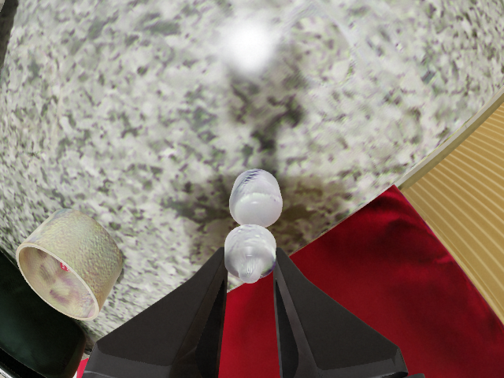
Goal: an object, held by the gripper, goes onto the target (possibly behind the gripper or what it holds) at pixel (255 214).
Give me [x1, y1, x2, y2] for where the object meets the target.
[160, 170, 290, 300]
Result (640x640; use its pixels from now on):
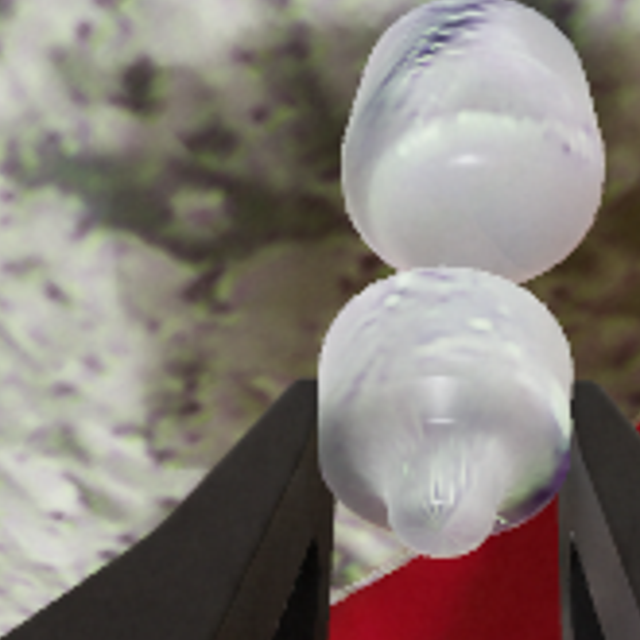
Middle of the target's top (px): x=471, y=218
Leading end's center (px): x=446, y=361
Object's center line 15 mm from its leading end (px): x=442, y=477
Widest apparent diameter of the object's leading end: 248 px
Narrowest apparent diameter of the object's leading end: 187 px
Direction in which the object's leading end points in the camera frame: [0.01, -0.48, 0.88]
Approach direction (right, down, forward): [0.02, -0.44, 0.90]
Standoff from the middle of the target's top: 22 mm
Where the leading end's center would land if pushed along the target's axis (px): x=452, y=233

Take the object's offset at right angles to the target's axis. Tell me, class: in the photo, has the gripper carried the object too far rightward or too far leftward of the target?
It has carried it too far leftward.

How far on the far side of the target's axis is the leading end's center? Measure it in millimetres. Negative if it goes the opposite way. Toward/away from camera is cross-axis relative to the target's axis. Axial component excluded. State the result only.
2

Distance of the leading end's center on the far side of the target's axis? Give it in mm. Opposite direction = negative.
2

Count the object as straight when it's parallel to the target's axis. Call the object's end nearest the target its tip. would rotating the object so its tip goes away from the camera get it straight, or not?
yes

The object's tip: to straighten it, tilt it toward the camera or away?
Away, by 2°.
